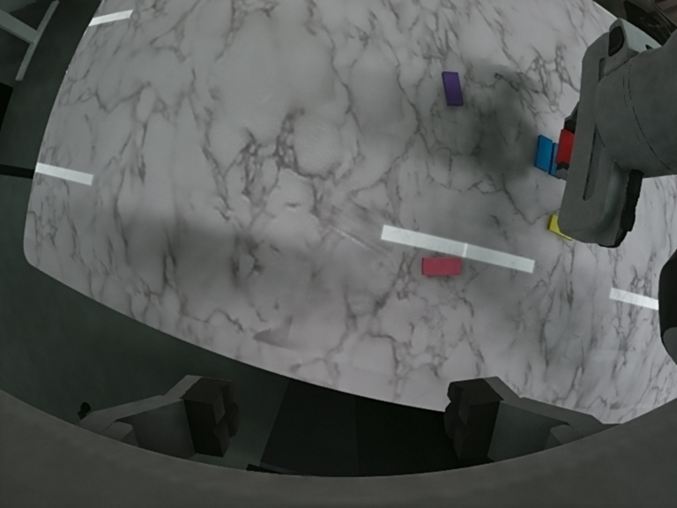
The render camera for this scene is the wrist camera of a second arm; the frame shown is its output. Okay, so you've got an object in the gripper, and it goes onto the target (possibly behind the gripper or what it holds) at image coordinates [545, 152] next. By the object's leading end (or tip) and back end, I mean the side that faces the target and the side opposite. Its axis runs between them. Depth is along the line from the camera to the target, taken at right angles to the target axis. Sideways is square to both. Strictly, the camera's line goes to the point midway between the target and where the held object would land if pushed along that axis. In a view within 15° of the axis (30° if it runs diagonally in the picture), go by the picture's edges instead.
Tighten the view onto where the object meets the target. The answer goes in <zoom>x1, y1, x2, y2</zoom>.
<zoom>490, 110, 590, 210</zoom>
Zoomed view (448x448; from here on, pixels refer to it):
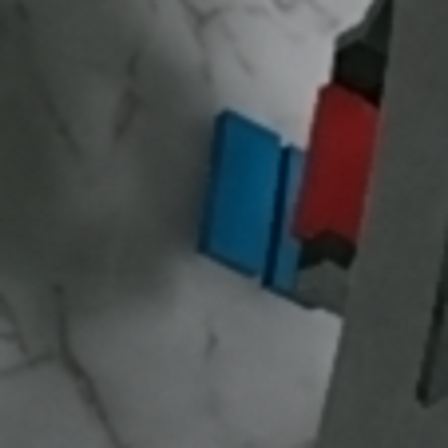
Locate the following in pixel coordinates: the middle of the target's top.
(247, 190)
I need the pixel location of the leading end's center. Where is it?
(331, 176)
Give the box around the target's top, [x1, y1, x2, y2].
[207, 106, 283, 276]
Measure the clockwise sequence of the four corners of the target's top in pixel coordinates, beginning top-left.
(227, 106), (283, 134), (264, 276), (207, 249)
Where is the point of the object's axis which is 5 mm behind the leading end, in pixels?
(342, 174)
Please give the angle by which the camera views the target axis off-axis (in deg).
38.7°
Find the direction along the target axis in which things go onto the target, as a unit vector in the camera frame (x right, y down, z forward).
[0.02, -0.07, 1.00]
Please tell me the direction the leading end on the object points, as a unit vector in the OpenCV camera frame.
[0.03, -0.15, 0.99]
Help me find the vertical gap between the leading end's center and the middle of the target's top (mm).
37.0 mm
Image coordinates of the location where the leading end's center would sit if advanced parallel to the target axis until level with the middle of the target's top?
(252, 205)
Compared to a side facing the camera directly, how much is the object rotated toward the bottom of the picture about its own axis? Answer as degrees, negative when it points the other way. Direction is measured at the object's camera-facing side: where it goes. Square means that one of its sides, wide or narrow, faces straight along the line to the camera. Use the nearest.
-34.7
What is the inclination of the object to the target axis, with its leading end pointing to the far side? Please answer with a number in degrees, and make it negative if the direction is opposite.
2.5
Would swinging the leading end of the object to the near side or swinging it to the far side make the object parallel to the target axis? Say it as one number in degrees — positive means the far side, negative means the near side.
-2.5
